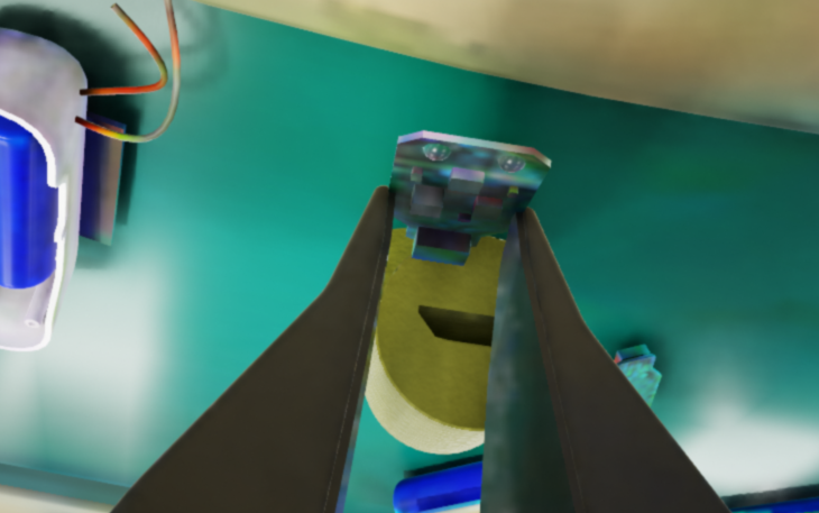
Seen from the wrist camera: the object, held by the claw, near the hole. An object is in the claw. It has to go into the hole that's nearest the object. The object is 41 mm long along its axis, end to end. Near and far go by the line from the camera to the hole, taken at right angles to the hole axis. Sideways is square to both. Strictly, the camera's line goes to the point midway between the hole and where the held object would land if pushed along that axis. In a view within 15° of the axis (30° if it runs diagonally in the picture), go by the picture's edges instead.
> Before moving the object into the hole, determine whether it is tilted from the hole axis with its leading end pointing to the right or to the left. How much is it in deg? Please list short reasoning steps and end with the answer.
Leading end at (438, 250)
30 mm back along its center line: (464, 184)
If it were straight, that would be at (466, 187)
The difference has a component of 2.9 px to the left
At about 7.18 px/mm, that's 2.9 / 7.18 = 0.4 mm
Its rear end leans asin(0.4 / 30) = 1° that way, so its leading end points to the right
So: 1 degree right
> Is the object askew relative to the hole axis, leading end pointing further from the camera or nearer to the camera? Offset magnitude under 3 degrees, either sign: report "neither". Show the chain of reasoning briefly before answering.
If it were straight, the object would be seen about 19° from end-on
It's seen about 19° from end-on
Its rear end leans 19 - 19 = 0°
So: neither
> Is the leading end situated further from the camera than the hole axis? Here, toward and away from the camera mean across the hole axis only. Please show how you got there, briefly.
Leading end at (438, 250), hole at (475, 328)
Gap along the axis ≈ 19.1 mm
Pushed straight in, it lands at (425, 280)
Its miss has a component of 16.8 px further from the camera
Scale that way ≈ 5.15 px/mm
Offset = 16.8 / 5.15 = 3.3 mm
So: yes
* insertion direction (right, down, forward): [-0.09, 0.29, 0.95]
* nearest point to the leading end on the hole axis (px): (494, 304)
